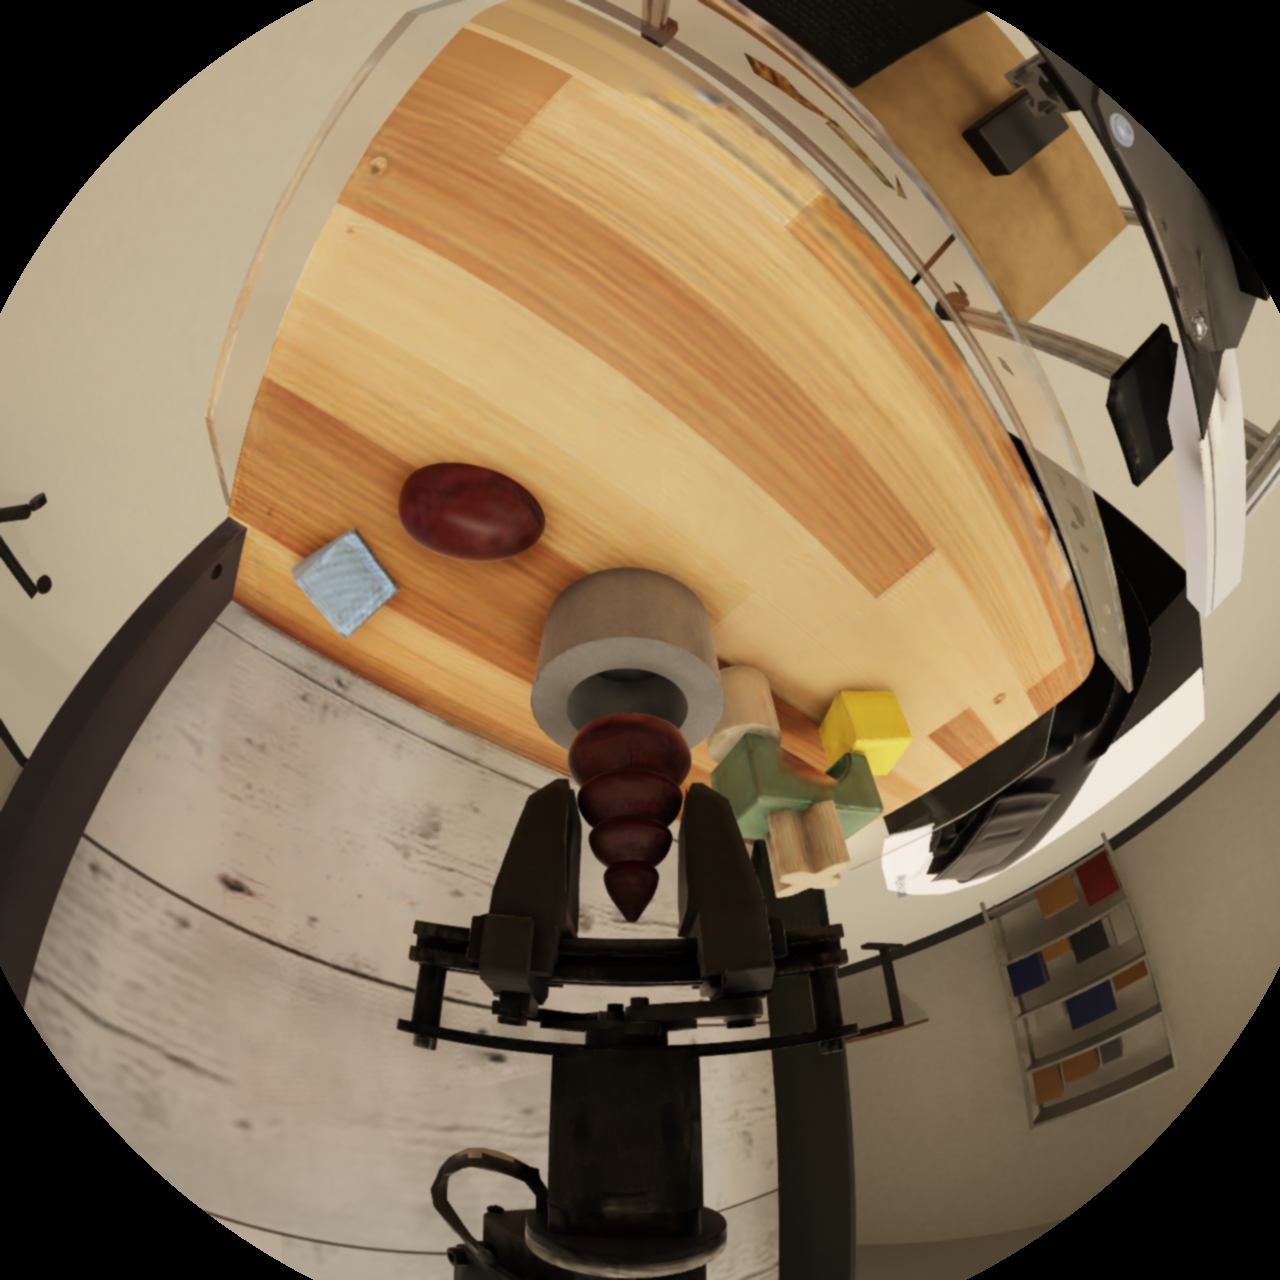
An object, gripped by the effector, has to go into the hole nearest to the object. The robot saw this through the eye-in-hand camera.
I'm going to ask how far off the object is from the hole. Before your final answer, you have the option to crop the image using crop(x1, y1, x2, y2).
crop(460, 500, 870, 910)
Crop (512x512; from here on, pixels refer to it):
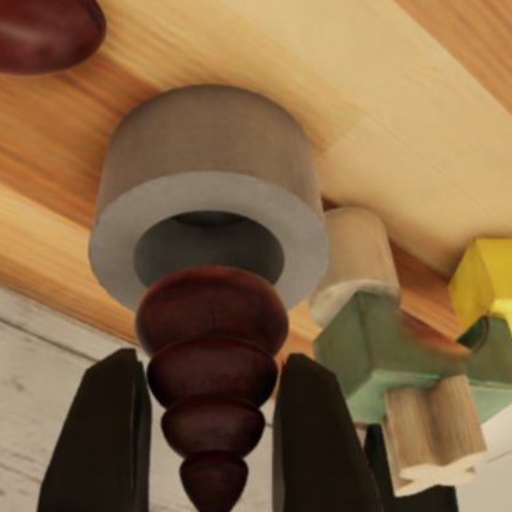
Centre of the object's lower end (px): (211, 299)
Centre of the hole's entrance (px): (208, 264)
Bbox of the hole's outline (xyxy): [132, 210, 284, 308]
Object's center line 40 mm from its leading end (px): (213, 467)
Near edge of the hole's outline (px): (208, 210)
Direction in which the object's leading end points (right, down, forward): [-0.02, -0.71, 0.70]
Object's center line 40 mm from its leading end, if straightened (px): (210, 462)
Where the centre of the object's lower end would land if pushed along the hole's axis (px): (211, 245)

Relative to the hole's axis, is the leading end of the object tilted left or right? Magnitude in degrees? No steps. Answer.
Left, 1 degree

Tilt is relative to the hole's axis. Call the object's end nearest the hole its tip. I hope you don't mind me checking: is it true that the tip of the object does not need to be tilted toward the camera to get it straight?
Yes

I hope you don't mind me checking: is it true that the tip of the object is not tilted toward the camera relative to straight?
No

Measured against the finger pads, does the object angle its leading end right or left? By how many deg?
Left, 1 degree

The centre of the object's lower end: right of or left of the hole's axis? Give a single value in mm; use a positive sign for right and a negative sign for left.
0.7

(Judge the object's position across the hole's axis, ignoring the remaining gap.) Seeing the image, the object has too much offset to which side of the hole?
The right

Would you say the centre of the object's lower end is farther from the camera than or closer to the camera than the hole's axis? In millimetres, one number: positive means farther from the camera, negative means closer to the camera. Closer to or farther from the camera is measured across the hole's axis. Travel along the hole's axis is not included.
-7.3

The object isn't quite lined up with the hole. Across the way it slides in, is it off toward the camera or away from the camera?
toward
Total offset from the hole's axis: 7.3 mm
